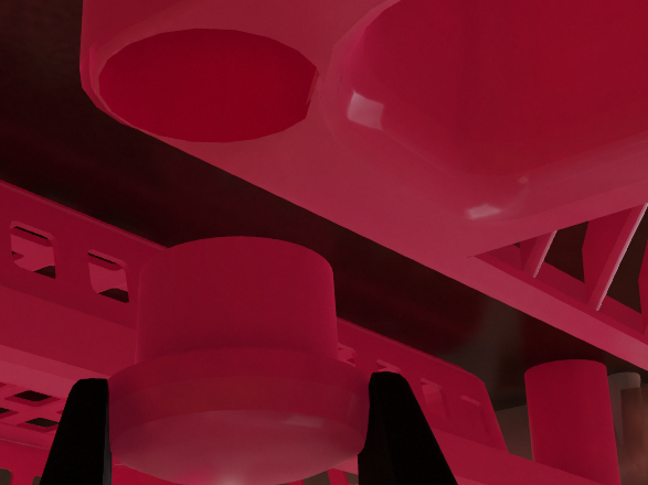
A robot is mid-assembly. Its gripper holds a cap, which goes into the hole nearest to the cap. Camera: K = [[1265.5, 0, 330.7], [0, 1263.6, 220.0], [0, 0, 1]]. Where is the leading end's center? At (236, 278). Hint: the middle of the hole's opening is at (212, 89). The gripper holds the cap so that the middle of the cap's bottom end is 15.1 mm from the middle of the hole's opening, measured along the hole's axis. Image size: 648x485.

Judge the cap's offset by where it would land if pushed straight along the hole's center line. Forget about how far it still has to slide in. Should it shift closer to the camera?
Yes

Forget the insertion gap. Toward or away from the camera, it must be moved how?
Toward the camera

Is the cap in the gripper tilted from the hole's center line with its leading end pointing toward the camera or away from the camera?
away

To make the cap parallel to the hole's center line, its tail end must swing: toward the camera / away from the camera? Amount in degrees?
2° away

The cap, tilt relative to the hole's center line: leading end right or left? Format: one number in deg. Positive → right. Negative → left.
0
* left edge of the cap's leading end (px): (138, 279)
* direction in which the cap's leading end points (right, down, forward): [-0.04, -0.90, 0.44]
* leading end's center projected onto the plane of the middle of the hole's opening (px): (236, 159)
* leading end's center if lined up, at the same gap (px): (211, 218)
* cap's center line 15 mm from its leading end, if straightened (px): (236, 405)
